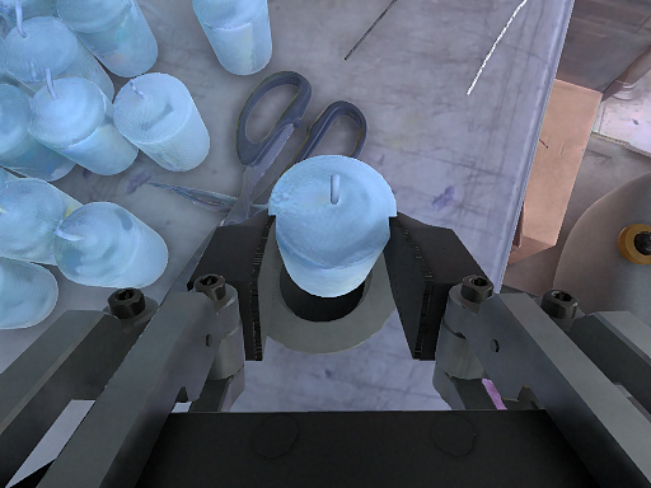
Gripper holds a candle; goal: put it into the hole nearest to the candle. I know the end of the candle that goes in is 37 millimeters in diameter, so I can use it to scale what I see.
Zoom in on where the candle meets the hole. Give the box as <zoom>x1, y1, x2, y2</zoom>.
<zoom>250, 100, 520, 370</zoom>
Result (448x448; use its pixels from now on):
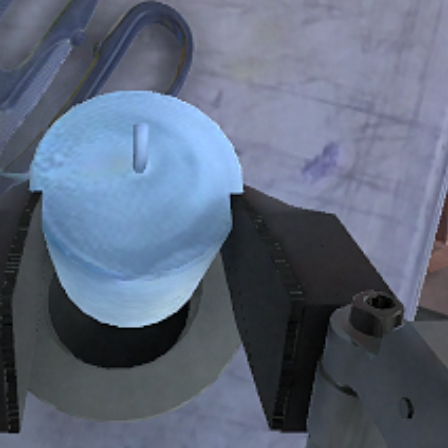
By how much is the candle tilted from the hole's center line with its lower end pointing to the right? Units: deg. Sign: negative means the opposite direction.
-2
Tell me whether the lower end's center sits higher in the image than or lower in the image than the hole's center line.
higher
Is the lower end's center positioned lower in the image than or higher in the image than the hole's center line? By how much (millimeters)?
4.4 mm higher
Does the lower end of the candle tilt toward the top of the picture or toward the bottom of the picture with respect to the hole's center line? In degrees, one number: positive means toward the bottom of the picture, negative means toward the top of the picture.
11
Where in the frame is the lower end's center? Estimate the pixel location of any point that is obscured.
(128, 260)
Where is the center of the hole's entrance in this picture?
(116, 281)
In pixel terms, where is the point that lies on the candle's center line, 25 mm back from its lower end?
(133, 214)
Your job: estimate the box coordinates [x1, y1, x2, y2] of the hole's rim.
[31, 199, 202, 368]
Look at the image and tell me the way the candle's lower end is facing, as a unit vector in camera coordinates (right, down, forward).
[-0.03, 0.39, 0.92]
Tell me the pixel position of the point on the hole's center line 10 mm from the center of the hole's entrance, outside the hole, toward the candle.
(116, 274)
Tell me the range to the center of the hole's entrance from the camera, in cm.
15.6 cm
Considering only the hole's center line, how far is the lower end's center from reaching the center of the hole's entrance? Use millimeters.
Hard to tell when looking along the axis: about 0 to 13 mm. A look from the side would settle it.
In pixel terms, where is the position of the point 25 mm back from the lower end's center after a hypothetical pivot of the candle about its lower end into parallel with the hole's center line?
(128, 237)
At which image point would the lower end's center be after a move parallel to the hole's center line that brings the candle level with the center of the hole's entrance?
(128, 263)
